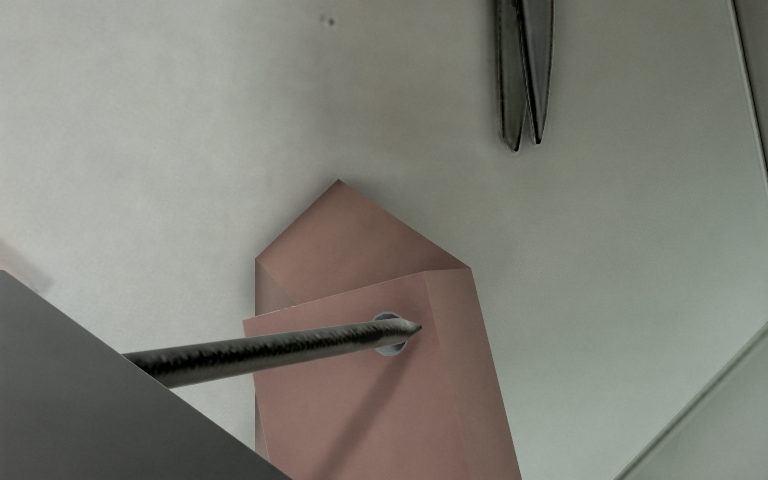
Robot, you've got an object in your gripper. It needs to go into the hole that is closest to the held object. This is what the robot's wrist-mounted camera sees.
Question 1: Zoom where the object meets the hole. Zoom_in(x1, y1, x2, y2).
zoom_in(340, 220, 550, 430)
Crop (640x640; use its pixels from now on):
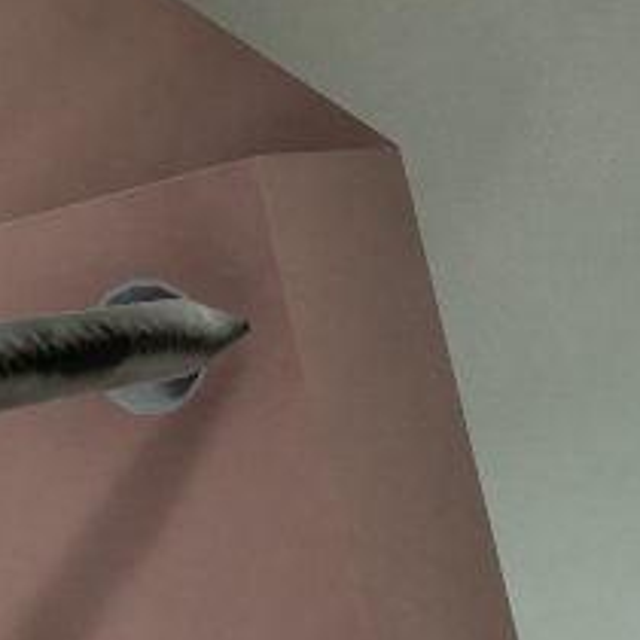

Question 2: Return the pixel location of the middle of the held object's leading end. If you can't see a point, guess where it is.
(243, 326)

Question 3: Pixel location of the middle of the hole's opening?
(147, 346)

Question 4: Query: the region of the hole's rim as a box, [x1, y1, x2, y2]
[92, 285, 203, 408]

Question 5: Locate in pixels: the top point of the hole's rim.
(133, 285)

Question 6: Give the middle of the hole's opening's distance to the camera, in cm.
14.2 cm

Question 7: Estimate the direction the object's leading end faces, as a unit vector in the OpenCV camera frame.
[0.48, 0.03, 0.88]

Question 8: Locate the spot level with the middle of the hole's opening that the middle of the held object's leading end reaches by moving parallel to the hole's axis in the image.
(257, 323)

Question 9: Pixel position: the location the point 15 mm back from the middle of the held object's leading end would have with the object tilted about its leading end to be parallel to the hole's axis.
(127, 352)

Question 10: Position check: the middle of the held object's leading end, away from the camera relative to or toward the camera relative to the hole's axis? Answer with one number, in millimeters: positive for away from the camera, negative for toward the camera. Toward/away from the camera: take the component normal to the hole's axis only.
-8.1

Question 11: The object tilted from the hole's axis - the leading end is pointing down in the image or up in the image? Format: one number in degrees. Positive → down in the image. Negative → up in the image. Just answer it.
+1.3

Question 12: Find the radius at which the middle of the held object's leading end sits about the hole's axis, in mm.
8.1 mm
